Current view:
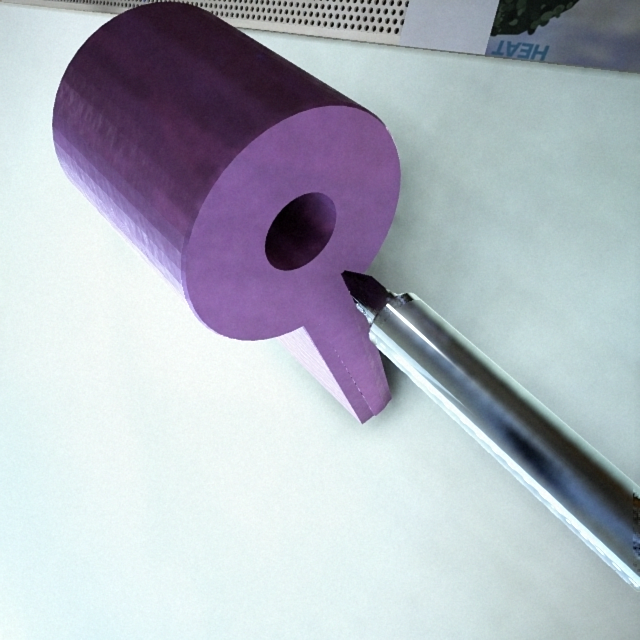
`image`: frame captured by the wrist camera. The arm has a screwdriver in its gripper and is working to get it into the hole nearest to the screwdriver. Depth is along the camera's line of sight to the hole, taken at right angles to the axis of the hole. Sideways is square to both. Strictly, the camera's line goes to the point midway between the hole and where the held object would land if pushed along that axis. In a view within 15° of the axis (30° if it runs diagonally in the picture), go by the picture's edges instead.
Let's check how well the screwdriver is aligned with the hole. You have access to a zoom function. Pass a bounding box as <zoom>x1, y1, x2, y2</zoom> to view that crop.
<zoom>210, 130, 510, 430</zoom>
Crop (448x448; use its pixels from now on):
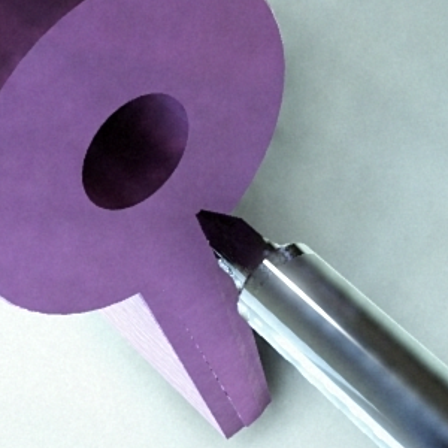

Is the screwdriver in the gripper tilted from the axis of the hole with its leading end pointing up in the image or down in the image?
up

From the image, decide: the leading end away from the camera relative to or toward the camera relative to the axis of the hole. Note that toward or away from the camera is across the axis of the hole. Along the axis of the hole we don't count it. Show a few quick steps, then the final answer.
Leading end at (199, 214), hole at (136, 153)
Gap along the axis ≈ 6.0 mm
Pushed straight in, it lands at (163, 184)
Its miss has a component of 40.9 px away from the camera
Scale that way ≈ 6.06 px/mm
Offset = 40.9 / 6.06 = 6.7 mm
=> away

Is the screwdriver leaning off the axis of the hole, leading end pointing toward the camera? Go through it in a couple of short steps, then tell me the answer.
Leading end at (199, 214)
30 mm back along its center line: (411, 405)
If it were straight, that would be at (412, 391)
The difference has a component of 9.9 px away from the camera
At about 4.22 px/mm, that's 9.9 / 4.22 = 2.3 mm
Its tail end leans asin(2.3 / 30) = 4° that way, so its leading end points toward the camera
=> yes
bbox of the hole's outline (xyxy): [82, 93, 188, 210]
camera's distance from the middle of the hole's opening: 11.5 cm
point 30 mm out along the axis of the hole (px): (343, 323)
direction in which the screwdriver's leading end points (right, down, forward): [-0.62, -0.60, 0.50]
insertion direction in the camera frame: [-0.61, -0.56, 0.57]
